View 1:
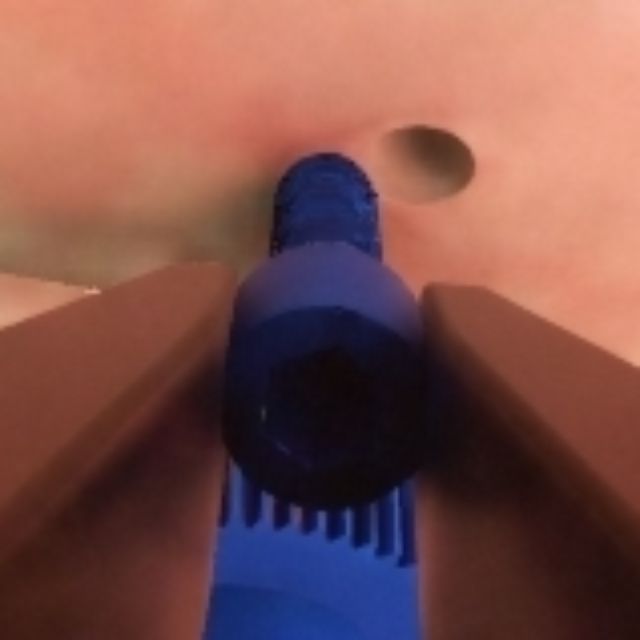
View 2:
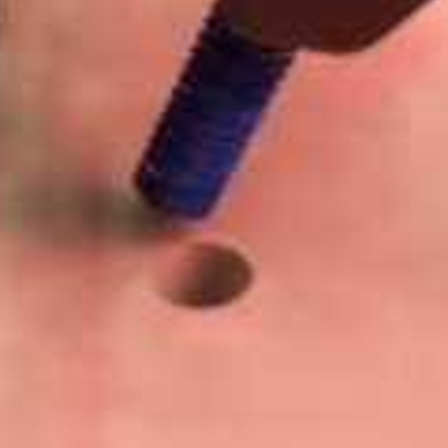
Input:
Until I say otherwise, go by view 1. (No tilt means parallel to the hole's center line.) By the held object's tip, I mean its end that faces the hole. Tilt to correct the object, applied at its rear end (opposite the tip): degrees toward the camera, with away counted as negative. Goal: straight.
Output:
-25°
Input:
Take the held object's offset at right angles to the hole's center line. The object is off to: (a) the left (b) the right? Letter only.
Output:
a
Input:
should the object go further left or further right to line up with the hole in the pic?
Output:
further right
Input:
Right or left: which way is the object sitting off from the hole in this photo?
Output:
left
